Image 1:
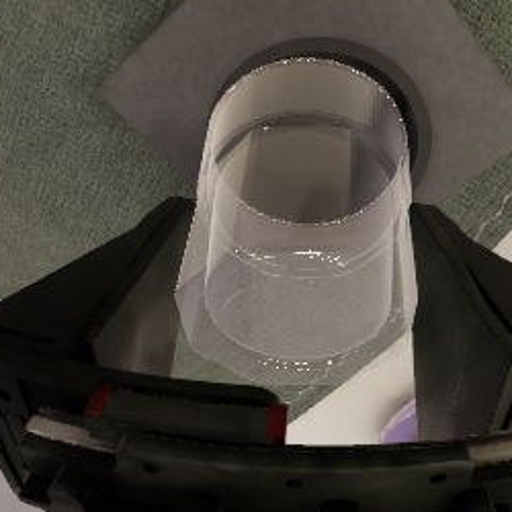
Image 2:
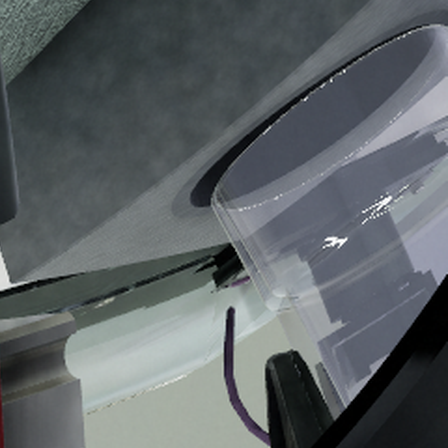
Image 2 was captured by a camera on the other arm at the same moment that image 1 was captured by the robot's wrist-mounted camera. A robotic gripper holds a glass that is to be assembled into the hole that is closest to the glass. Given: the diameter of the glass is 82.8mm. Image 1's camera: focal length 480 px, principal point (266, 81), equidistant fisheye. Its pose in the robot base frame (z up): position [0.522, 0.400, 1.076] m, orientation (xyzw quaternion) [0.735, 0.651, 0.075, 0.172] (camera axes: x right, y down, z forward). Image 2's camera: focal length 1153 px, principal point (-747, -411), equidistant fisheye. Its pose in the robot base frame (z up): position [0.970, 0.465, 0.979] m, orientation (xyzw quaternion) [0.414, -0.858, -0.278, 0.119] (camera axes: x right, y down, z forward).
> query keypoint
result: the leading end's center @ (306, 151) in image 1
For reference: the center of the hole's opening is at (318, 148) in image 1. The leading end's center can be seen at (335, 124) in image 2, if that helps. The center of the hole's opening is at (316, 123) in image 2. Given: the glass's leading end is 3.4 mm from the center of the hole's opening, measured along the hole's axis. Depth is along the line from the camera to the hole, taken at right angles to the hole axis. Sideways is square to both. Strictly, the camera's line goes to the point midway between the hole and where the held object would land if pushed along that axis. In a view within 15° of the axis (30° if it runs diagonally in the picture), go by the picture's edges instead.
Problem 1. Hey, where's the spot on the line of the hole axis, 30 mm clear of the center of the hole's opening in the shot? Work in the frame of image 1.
(317, 187)
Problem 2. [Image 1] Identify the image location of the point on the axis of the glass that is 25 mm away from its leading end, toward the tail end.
(304, 187)
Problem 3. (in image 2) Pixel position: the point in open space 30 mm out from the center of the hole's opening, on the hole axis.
(357, 213)
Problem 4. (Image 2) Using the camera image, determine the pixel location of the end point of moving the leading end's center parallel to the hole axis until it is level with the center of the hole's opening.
(330, 115)
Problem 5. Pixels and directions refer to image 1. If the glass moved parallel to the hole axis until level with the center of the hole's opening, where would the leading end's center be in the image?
(306, 147)
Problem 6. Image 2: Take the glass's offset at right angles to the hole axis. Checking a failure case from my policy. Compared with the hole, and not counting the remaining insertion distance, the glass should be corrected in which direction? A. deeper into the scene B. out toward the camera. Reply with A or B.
B
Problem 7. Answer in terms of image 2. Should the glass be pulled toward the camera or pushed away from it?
pulled
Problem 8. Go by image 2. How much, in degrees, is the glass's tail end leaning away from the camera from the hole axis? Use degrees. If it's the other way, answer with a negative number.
-4
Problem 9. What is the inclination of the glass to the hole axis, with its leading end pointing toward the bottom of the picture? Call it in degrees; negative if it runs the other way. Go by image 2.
1
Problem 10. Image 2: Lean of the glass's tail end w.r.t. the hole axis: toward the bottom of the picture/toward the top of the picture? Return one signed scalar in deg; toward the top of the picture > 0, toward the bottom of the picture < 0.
1
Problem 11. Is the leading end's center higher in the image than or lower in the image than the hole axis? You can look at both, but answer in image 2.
Higher
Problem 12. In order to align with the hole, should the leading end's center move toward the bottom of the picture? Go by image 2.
Yes
